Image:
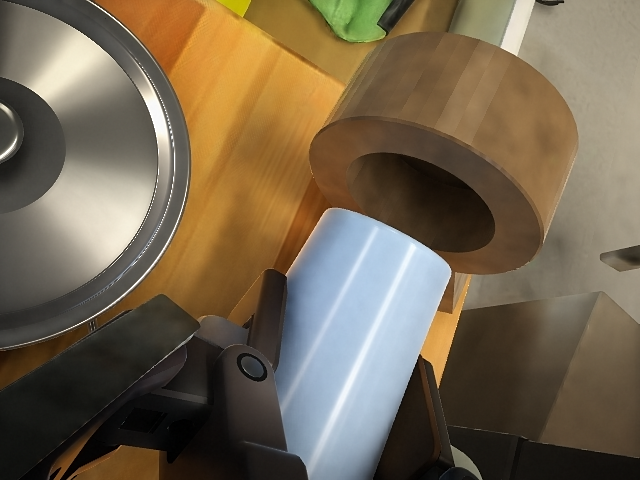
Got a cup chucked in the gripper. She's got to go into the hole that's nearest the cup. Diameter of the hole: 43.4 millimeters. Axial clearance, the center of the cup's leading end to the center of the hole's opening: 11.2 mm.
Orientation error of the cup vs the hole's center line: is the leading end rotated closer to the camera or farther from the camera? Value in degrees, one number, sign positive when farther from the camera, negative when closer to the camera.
-16
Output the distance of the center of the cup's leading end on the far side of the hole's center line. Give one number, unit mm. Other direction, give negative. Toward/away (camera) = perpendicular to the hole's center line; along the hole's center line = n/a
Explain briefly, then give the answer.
Leading end at (388, 239), hole at (417, 206)
Gap along the axis ≈ 11.2 mm
Pushed straight in, it lands at (405, 207)
Its miss has a component of 6.1 px farther from the camera
Scale that way ≈ 1.78 px/mm
Offset = 6.1 / 1.78 = 3.4 mm
Answer: +3.4
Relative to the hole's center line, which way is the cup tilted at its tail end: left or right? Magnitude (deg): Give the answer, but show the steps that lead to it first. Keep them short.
Leading end at (388, 239)
50 mm back along its center line: (303, 407)
If it were straight, that would be at (303, 407)
The difference has a component of 0.0 px right
At about 4.01 px/mm, that's 0.0 / 4.01 = 0.0 mm
Its tail end leans asin(0.0 / 50) = 0° that way
Answer: 0°
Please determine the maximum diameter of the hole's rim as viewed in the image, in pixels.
161
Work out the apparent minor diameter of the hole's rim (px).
80
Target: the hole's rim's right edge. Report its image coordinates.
(490, 242)
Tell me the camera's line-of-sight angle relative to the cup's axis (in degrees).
80
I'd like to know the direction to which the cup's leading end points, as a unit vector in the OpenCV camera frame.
[0.46, -0.88, 0.12]
